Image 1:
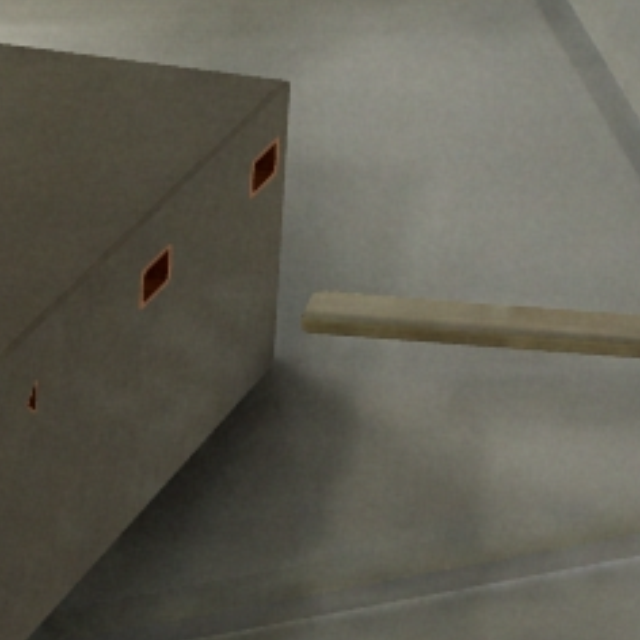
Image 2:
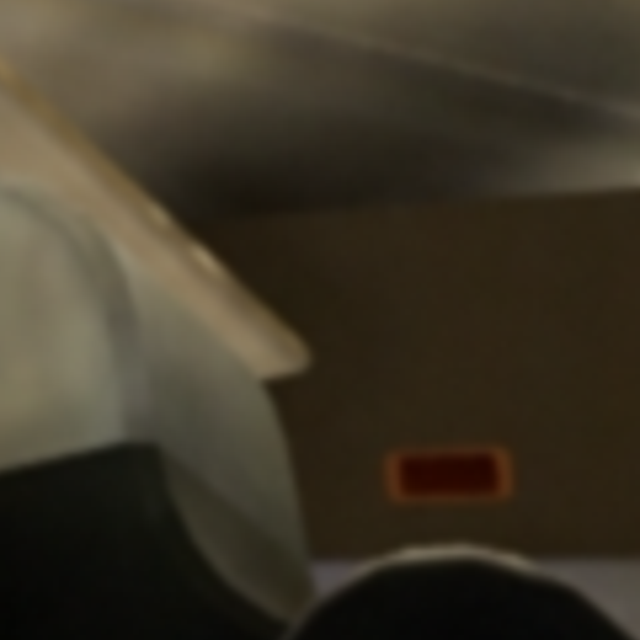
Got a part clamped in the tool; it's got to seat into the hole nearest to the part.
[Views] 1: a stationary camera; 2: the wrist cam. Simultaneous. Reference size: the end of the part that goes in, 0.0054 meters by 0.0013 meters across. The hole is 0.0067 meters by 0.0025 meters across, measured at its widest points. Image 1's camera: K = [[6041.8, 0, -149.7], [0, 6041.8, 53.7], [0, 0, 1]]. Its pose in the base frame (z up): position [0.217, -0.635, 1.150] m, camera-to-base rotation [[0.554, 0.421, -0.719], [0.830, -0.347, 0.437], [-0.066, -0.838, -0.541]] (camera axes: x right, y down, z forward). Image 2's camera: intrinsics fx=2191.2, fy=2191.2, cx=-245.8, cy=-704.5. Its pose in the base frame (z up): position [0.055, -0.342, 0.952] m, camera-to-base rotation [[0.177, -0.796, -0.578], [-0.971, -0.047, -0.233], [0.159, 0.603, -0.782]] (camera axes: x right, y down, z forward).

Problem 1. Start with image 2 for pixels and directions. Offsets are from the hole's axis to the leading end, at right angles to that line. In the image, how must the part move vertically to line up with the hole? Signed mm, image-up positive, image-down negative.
-5 mm

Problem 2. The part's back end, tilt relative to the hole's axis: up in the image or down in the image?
down

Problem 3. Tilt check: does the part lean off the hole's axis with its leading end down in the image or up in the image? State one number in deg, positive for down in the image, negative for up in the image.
-3

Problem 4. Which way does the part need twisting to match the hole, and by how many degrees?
Clockwise, 8°

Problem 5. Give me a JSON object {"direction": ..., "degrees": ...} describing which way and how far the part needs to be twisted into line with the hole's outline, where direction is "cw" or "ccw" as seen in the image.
{"direction": "cw", "degrees": 8}

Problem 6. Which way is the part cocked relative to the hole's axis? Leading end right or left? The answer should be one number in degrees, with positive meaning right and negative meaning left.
3

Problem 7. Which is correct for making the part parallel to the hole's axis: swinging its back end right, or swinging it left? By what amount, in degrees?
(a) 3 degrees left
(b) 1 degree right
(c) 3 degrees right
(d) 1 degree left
c
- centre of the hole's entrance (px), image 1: (155, 276)
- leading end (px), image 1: (307, 311)
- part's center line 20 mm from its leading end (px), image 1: (570, 330)
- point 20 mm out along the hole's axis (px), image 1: (417, 313)
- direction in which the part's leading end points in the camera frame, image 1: [-0.96, -0.06, 0.28]
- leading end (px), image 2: (275, 366)
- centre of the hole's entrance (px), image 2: (448, 474)
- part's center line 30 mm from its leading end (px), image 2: (100, 212)
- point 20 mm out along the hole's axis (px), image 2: (365, 366)
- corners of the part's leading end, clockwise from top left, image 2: (237, 365), (310, 348), (314, 367), (241, 384)
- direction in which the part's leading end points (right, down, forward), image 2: [0.50, 0.61, 0.62]
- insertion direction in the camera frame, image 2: [0.45, 0.66, 0.60]
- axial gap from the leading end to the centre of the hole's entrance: 10 mm
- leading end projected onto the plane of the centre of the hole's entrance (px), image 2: (317, 416)
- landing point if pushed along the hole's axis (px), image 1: (185, 294)
